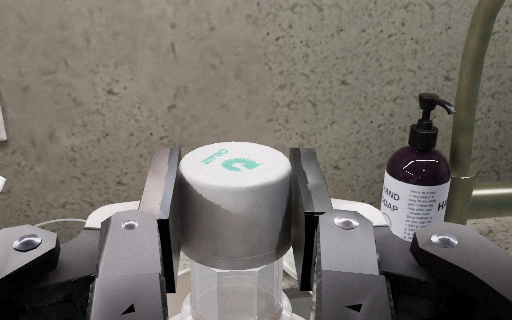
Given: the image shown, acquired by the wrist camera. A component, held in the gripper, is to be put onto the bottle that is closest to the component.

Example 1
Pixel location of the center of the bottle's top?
(236, 244)
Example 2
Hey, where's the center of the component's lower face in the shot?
(235, 236)
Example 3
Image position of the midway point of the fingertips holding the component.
(235, 177)
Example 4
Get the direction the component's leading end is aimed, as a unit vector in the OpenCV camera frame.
[-0.01, 0.91, 0.42]
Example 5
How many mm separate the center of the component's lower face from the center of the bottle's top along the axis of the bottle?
1.1 mm
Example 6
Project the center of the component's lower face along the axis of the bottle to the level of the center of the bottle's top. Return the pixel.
(235, 239)
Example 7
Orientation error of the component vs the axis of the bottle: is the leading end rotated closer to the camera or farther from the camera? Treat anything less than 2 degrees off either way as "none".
none
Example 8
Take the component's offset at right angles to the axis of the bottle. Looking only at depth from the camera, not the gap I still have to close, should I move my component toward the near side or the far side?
Toward the near side.
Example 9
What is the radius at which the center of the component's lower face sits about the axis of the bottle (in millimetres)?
2.5 mm
